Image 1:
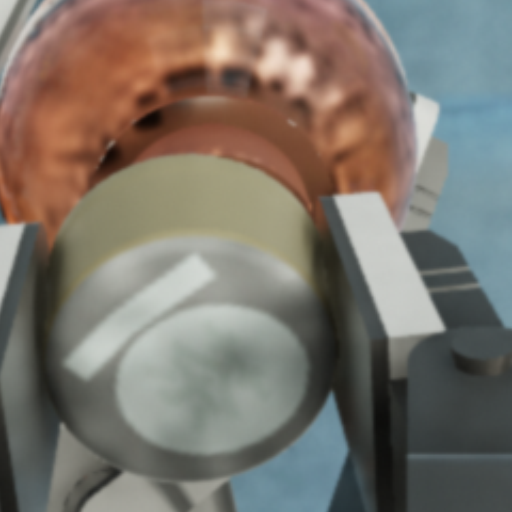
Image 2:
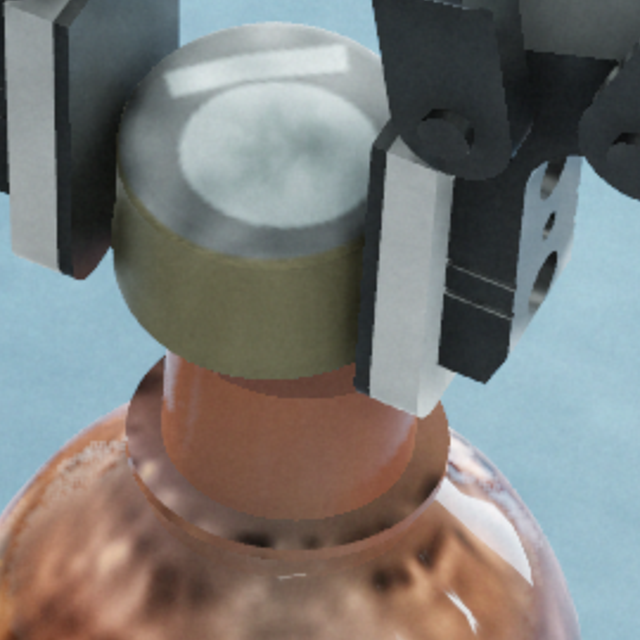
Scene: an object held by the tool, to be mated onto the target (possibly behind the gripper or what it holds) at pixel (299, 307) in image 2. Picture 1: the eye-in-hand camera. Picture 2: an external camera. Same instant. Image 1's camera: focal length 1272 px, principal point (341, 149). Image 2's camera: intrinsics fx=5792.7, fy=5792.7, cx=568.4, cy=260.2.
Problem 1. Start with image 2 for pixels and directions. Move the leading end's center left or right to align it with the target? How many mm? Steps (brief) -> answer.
Leading end at (273, 252), target at (299, 307)
Gap along the axis ≈ 5.9 mm
Pushed straight on, it lands at (270, 297)
Its miss has a component of 29.3 px left
Scale that way ≈ 10.37 px/mm
Offset = 29.3 / 10.37 = 2.8 mm
Answer: 2.8 mm right
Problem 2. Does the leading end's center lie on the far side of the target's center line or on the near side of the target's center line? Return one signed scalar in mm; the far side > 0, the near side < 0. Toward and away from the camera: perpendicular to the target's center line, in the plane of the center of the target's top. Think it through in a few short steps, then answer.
Image 2: leading end at (273, 252), target at (299, 307)
Image 1: leading end at (188, 280), target at (215, 260)
Let g be the gap along the axis, d the offset away from image 2's camera, and s the offset to the right in image 2
s ≈ -2.8 mm
In image 2 it looks 5.1 mm out along the axis: 0.72 g + 0.69 d = 5.1
In image 1 it looks 2.0 mm out along the axis: 0.32 g - 0.86 d - 0.4 s = 2.0
Solving: g = 5.9 mm, d = 1.2 mm
Answer: 1.2
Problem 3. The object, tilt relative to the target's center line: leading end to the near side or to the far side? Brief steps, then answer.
If it were straight, the object would be seen about 47° from end-on
It's seen about 38° from end-on
Its back end leans 47 - 38 = 9° to the near side, so its leading end points to the far side
Answer: Far side
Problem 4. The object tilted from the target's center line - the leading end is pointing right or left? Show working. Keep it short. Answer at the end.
Leading end at (273, 252)
10 mm back along its center line: (272, 188)
If it were straight, that would be at (279, 176)
The difference has a component of 6.1 px left
At about 10.58 px/mm, that's 6.1 / 10.58 = 0.6 mm
Its back end leans asin(0.6 / 10) = 3° that way, so its leading end points right
Answer: Right
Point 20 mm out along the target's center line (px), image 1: (218, 323)
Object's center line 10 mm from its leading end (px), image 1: (190, 326)
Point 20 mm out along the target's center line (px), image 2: (310, 155)
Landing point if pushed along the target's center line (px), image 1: (189, 263)
